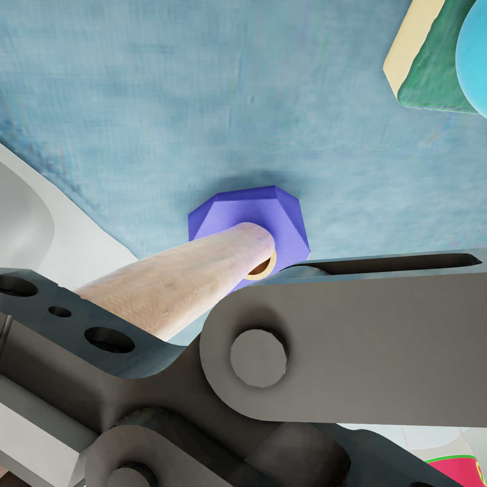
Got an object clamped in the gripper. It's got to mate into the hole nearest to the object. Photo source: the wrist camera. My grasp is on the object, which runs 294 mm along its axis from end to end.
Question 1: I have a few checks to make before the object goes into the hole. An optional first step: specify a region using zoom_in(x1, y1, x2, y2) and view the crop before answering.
zoom_in(200, 170, 330, 300)
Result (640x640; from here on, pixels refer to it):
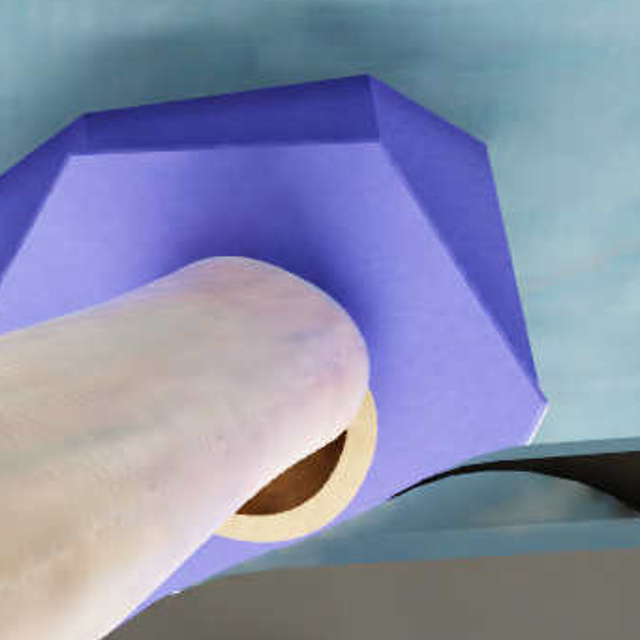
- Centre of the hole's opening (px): (229, 412)
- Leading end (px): (259, 353)
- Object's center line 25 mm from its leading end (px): (215, 378)
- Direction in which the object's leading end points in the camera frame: [0.21, -0.11, 0.97]
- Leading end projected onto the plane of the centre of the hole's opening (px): (260, 355)
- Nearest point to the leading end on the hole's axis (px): (227, 411)
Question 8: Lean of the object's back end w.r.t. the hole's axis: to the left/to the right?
Left
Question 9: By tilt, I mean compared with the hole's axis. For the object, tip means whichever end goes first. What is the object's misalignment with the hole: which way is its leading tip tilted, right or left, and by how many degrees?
Right, 6 degrees
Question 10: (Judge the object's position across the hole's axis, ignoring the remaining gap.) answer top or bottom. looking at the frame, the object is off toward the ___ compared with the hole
top
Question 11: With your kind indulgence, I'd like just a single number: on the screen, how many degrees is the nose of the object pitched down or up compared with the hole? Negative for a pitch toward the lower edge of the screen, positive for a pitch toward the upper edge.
+13°
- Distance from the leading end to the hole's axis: 8 mm
